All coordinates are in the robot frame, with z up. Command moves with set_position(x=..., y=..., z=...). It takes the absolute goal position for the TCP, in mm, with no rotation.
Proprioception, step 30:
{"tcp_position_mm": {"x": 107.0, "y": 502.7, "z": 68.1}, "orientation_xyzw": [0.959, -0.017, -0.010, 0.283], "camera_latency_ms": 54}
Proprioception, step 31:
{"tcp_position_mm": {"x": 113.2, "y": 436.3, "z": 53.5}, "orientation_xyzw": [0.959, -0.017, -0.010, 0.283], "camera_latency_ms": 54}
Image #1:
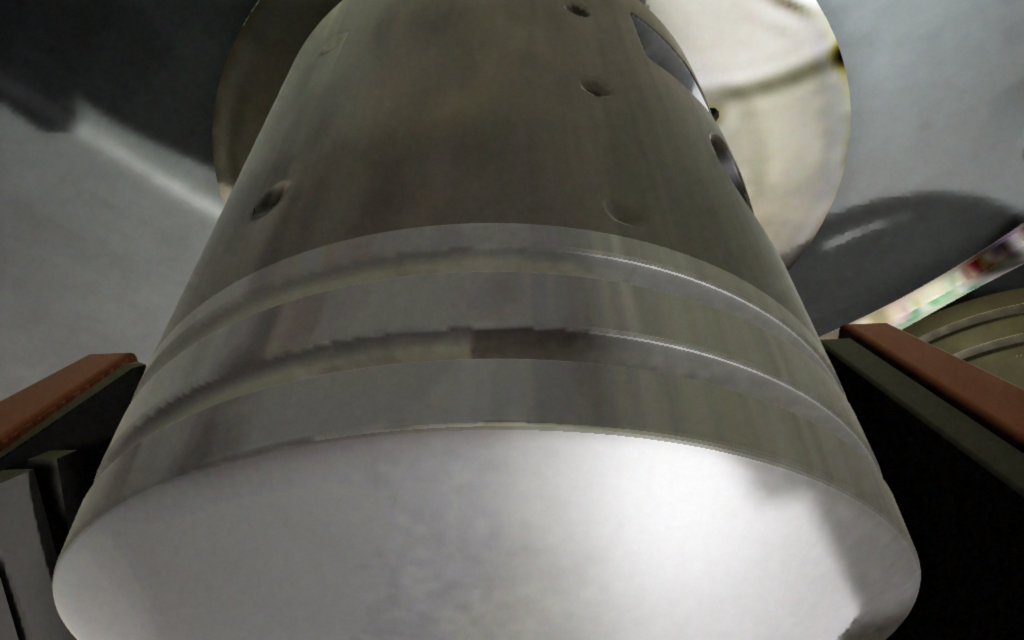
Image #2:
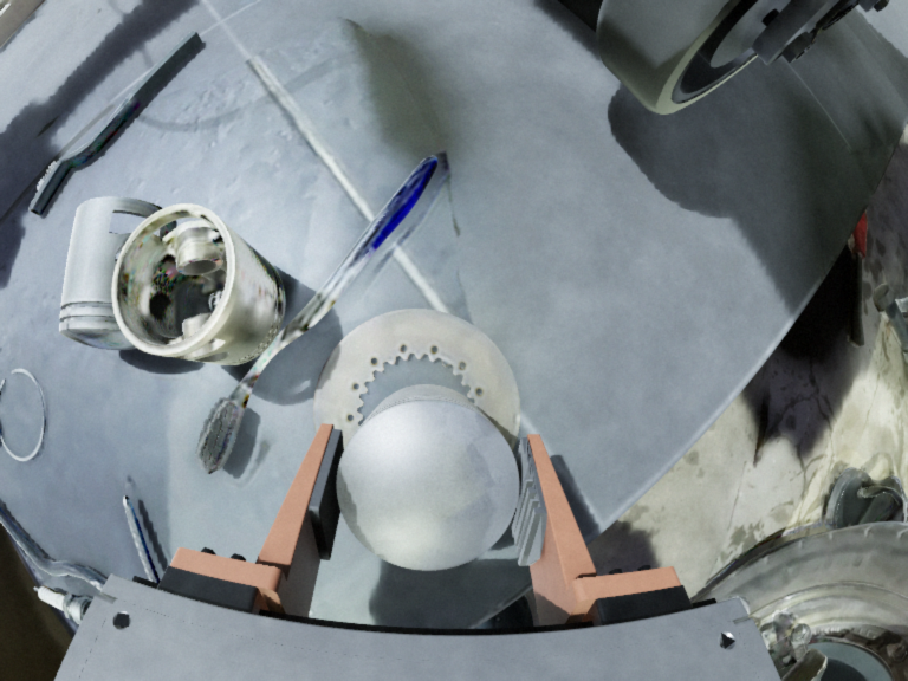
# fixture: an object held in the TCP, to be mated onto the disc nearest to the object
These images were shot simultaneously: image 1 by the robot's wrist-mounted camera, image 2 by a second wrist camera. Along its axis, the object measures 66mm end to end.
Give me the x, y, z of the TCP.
{"x": 113.2, "y": 436.3, "z": 53.5}
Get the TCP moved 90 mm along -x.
set_position(x=23.2, y=436.3, z=53.5)
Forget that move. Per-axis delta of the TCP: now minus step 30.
{"x": 6.2, "y": -66.4, "z": -14.6}
